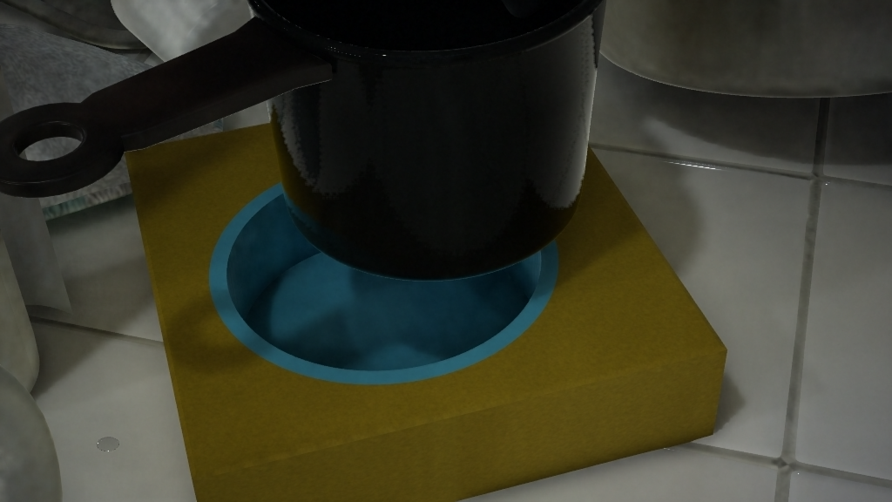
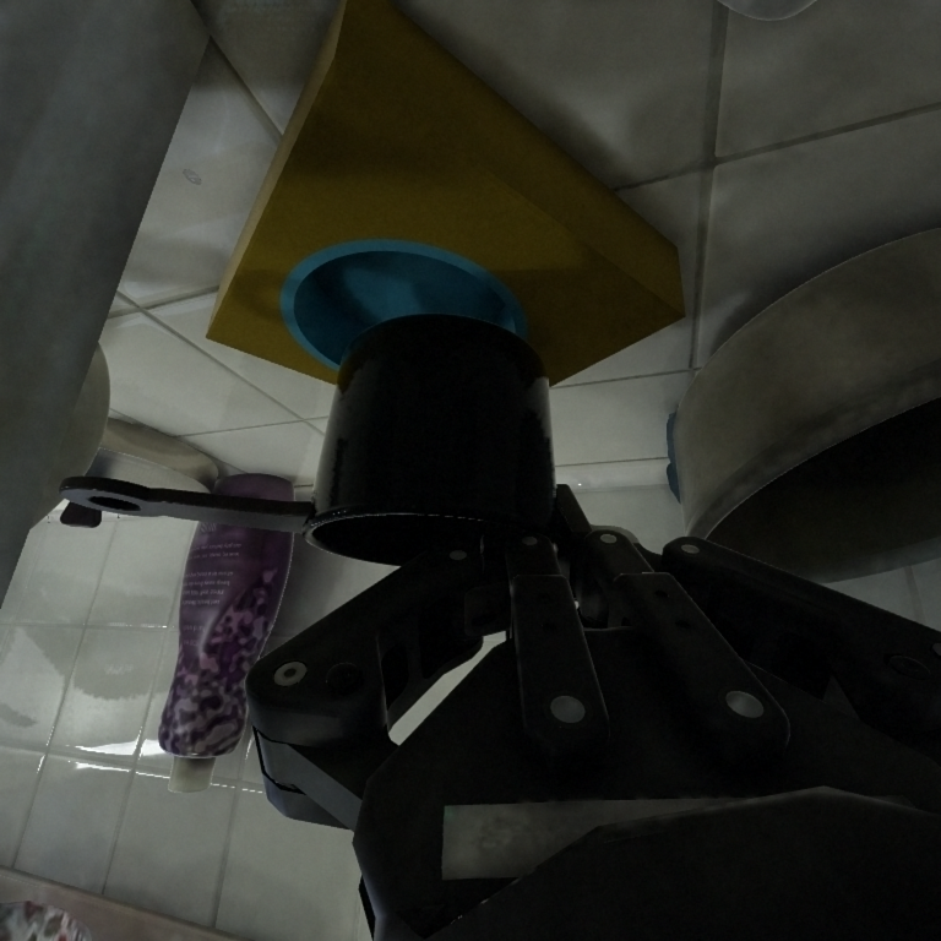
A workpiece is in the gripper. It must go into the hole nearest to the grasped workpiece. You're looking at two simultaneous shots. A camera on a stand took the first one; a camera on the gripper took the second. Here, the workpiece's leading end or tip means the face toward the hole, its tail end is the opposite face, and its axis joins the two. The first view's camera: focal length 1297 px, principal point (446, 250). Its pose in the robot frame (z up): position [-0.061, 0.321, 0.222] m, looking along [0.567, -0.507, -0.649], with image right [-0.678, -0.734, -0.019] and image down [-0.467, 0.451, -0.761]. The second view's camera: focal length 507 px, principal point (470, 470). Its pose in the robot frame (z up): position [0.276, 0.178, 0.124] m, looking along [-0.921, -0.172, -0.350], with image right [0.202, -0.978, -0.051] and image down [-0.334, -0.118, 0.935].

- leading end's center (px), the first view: (433, 192)
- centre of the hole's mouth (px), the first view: (384, 258)
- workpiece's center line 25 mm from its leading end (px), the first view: (430, 104)
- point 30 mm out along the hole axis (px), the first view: (377, 157)
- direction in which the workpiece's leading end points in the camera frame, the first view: [0.02, 0.77, 0.64]
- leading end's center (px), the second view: (445, 373)
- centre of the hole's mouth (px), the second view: (406, 332)
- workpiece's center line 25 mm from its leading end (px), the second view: (441, 439)
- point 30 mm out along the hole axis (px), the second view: (398, 409)
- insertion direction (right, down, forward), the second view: [0.05, -0.94, 0.35]
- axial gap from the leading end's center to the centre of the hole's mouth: 13 mm
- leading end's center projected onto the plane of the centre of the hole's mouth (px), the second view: (448, 342)
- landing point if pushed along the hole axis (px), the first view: (435, 234)
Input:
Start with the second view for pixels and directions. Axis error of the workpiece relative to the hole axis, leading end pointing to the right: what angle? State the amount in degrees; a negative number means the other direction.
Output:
0
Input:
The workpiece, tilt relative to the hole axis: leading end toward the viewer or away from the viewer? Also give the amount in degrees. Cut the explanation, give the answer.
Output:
1° away
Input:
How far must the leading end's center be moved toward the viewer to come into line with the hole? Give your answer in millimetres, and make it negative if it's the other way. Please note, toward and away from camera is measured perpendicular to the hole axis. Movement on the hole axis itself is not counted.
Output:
3
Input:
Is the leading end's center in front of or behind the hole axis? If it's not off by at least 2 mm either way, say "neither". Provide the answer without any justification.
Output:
behind
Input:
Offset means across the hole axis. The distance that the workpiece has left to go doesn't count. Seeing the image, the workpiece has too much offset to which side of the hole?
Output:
The right
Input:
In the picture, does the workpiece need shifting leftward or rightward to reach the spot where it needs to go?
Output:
It needs shifting leftward.
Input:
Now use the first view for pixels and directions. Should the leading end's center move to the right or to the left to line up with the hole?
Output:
left
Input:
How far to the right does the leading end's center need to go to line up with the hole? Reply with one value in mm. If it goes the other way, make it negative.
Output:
-13
